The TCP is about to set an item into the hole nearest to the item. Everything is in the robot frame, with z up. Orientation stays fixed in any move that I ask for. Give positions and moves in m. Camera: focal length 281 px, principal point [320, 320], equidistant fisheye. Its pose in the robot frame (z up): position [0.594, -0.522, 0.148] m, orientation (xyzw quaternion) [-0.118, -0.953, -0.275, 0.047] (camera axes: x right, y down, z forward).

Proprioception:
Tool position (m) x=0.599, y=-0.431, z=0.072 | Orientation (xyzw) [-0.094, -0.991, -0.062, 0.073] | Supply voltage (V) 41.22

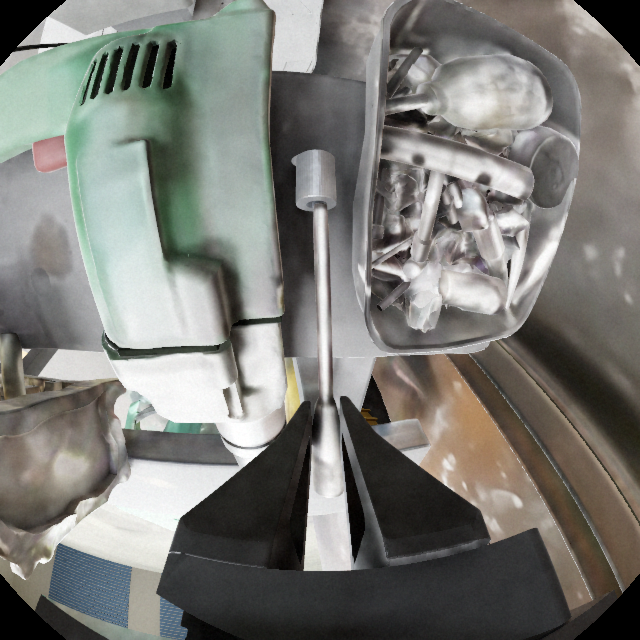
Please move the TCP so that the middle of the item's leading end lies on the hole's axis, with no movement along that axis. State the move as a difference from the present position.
x=0.001, y=0.001, z=-0.002
